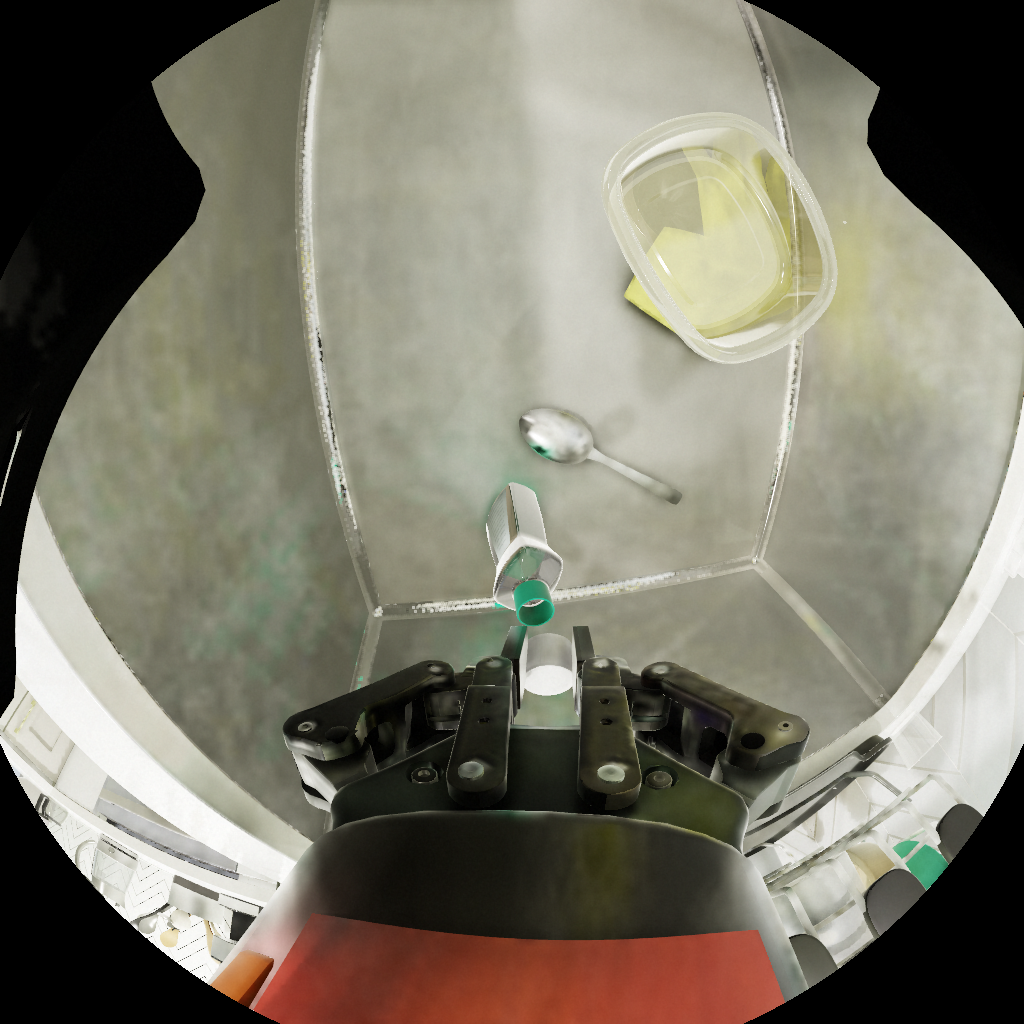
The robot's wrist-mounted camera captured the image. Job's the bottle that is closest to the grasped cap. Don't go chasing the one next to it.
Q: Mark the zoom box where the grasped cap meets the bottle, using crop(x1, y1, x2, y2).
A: crop(470, 570, 610, 710)
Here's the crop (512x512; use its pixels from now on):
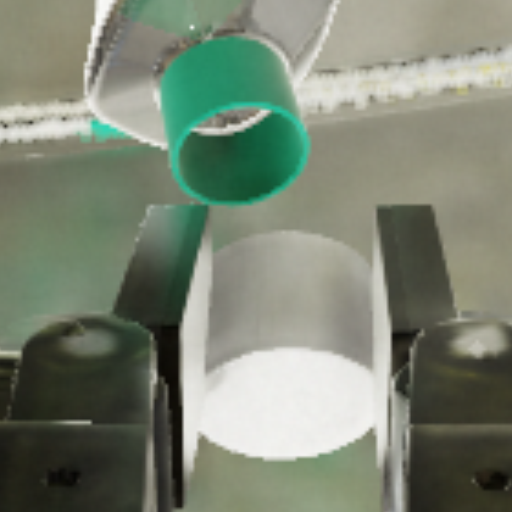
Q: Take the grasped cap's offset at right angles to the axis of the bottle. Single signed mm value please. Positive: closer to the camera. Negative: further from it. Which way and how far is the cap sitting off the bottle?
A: 4
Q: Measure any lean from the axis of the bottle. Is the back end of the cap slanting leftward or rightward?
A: It slants leftward.
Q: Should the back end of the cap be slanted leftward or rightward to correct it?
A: It should be slanted rightward.
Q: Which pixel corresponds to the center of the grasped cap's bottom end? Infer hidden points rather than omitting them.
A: [282, 292]
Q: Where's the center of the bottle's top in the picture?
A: [240, 156]
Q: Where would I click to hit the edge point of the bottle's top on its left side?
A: [172, 173]
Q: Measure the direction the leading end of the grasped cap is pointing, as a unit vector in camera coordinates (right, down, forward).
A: [0.04, -0.49, 0.87]
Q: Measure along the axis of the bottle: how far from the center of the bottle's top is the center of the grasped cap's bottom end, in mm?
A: 31 mm
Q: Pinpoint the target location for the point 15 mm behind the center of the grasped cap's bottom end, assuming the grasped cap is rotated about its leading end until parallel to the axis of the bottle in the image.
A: [306, 382]
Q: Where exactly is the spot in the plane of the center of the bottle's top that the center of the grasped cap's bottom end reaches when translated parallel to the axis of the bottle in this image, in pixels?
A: [241, 133]
